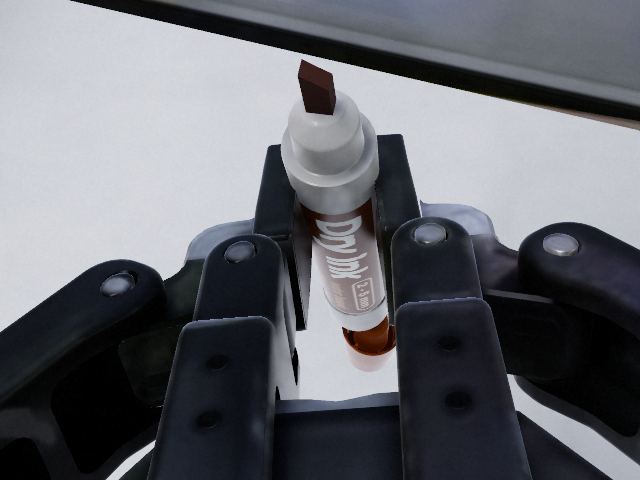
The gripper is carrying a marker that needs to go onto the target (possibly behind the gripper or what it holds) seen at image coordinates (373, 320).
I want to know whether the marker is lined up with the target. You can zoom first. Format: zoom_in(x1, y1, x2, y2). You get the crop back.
zoom_in(300, 250, 410, 360)
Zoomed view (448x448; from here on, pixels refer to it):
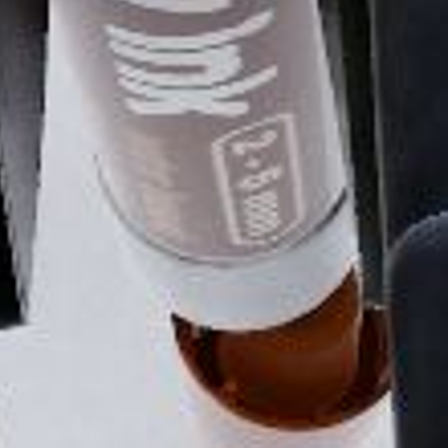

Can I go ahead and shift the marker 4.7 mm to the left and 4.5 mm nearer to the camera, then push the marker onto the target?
Not yet. That move goes the wrong way. Swing the marker's back end 4.7 degrees to the right and 4.6 degrees further from the camera, pivoting on its bottom. Shift the marker 4.7 mm to the right and 4.5 mm nearer to the camera. Then slide it straight on.
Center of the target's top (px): [298, 285]
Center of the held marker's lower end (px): [240, 210]
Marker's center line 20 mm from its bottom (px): [223, 119]
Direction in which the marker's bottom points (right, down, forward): [0.11, 0.38, 0.92]
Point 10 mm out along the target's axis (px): [306, 235]
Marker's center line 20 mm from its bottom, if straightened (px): [250, 99]
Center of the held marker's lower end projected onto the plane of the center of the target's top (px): [239, 219]
